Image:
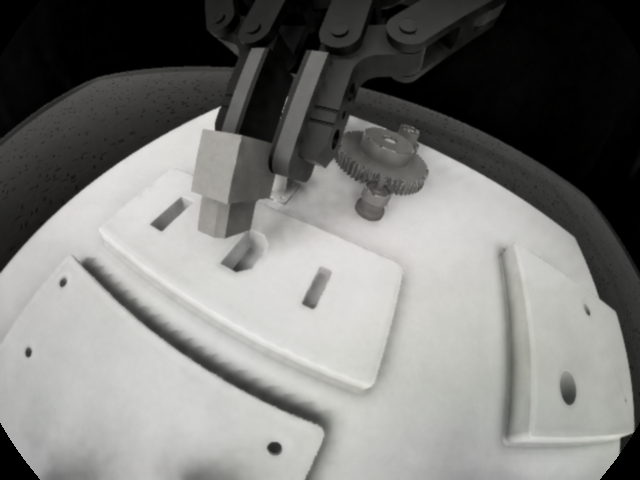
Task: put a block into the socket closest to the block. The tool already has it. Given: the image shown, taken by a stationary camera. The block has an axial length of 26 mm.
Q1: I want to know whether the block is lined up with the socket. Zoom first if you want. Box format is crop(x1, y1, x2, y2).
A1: crop(60, 80, 330, 350)
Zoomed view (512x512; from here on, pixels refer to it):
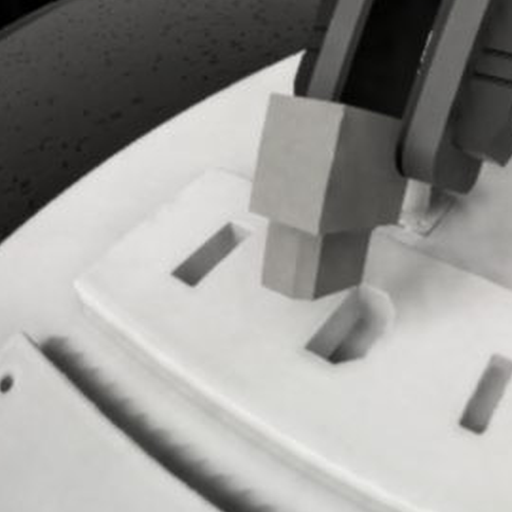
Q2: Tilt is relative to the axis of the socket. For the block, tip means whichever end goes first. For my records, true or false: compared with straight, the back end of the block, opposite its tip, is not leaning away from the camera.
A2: False
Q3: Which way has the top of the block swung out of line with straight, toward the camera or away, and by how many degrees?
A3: Away from the camera, 28°
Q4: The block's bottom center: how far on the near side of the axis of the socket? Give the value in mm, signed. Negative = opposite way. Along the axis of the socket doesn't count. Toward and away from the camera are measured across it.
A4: 4.9
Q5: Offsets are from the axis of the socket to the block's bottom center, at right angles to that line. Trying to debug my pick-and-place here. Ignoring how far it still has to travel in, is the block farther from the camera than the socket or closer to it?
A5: Closer
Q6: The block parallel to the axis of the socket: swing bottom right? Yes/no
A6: Yes
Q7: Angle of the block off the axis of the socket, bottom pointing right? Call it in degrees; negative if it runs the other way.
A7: -13
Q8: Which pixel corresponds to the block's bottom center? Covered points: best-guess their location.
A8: (316, 283)
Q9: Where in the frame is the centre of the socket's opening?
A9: (355, 323)
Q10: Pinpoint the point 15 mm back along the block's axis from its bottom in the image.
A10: (335, 184)
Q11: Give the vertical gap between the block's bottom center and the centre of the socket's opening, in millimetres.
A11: 16.7
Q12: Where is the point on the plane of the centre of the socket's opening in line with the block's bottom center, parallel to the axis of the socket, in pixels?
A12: (325, 348)
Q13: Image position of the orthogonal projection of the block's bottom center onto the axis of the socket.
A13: (353, 257)
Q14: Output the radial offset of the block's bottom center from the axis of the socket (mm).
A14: 7.6
